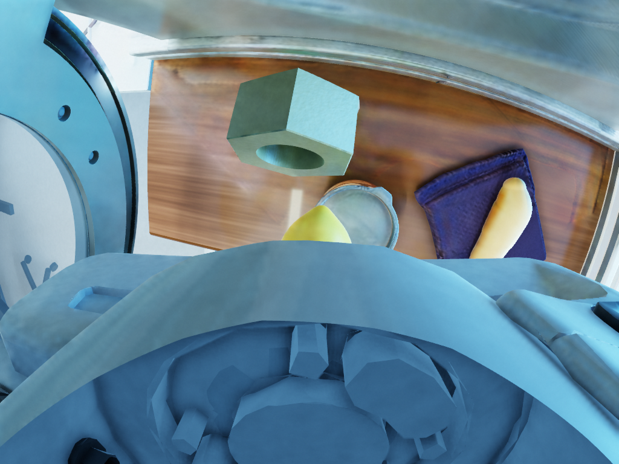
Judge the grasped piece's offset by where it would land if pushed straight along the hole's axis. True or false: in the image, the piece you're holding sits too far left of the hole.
False

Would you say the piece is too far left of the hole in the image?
No

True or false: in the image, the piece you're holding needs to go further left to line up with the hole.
True

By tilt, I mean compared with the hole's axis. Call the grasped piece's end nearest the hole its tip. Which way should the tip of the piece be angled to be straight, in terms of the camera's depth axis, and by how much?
Away from the camera, 2.1°
